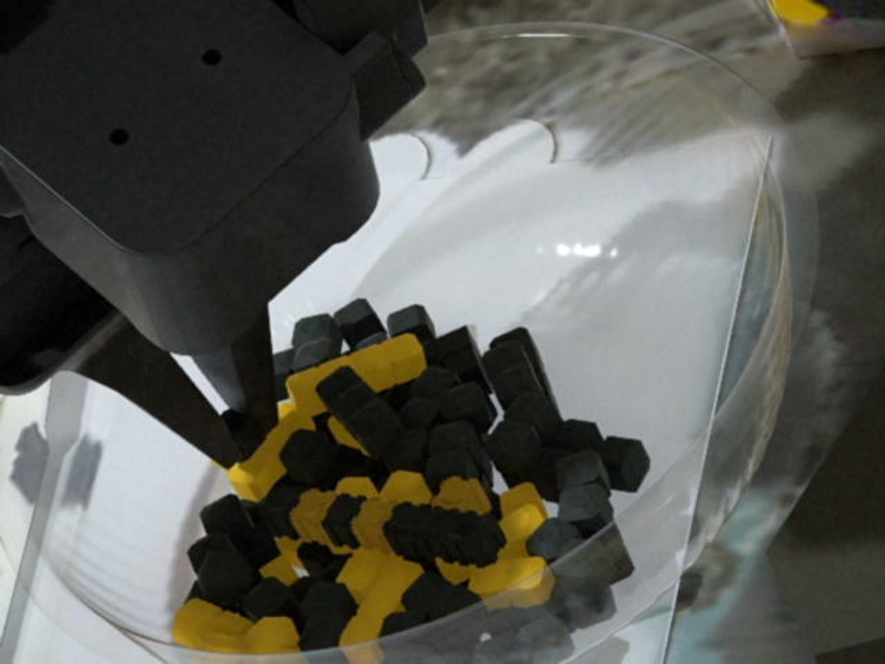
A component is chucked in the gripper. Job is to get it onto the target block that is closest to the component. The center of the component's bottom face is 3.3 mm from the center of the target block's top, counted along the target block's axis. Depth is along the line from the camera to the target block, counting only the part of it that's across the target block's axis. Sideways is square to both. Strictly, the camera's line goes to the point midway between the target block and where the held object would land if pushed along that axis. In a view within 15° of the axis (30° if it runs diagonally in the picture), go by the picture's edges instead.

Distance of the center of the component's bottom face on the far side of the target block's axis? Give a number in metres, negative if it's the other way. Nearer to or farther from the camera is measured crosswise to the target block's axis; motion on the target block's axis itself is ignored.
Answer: -0.002
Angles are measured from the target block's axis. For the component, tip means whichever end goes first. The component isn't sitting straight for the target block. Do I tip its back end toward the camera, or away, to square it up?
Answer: Toward
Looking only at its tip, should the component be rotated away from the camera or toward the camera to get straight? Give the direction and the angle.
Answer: Away from the camera, 8.1°
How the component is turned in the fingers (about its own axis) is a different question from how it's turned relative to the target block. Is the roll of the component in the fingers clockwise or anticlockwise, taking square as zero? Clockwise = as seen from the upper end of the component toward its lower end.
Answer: anticlockwise
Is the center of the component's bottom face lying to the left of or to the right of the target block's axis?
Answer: left
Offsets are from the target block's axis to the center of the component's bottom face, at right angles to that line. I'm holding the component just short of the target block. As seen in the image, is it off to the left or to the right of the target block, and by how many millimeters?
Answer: To the left, 4 mm
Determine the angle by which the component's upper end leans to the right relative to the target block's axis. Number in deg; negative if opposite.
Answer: -2.1
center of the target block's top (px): (264, 439)
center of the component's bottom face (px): (244, 446)
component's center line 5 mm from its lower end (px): (231, 428)
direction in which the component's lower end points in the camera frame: [0.45, 0.72, 0.53]
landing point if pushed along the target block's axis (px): (251, 457)
